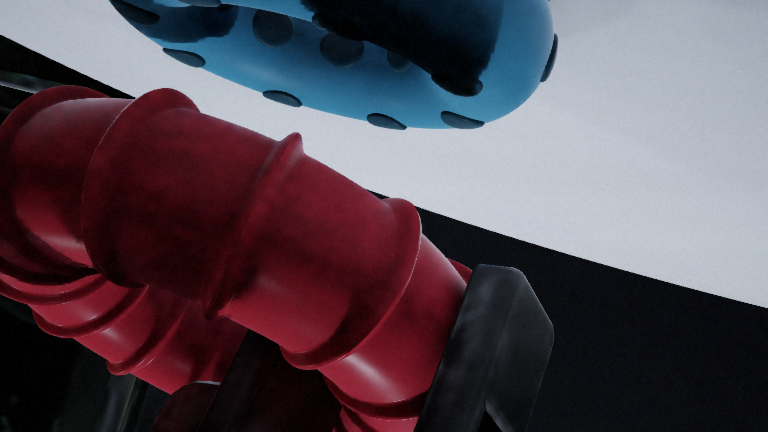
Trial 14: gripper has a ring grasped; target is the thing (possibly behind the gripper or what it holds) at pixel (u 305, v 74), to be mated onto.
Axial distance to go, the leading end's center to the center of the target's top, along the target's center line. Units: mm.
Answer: 35 mm
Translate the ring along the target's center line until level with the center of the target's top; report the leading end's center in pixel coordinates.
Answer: [317, 51]
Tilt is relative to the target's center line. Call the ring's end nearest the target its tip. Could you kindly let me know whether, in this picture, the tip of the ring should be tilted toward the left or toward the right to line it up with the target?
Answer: The tip should be tilted toward the left.
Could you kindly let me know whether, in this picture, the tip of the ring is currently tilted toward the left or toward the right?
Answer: The tip is tilted toward the right.
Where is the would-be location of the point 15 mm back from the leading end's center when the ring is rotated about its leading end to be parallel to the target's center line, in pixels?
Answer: [243, 313]
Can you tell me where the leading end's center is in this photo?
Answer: [266, 233]
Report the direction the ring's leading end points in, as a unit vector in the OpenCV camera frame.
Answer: [0.36, -0.82, 0.45]
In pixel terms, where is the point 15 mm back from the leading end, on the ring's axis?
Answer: [229, 304]
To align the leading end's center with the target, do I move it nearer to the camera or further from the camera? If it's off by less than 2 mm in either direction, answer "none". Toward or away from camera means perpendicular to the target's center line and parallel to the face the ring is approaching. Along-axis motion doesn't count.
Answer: Further
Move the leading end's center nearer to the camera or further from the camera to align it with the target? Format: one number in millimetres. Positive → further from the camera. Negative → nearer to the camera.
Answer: 20
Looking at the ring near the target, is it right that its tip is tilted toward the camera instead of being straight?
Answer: No
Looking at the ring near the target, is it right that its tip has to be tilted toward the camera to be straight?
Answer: Yes
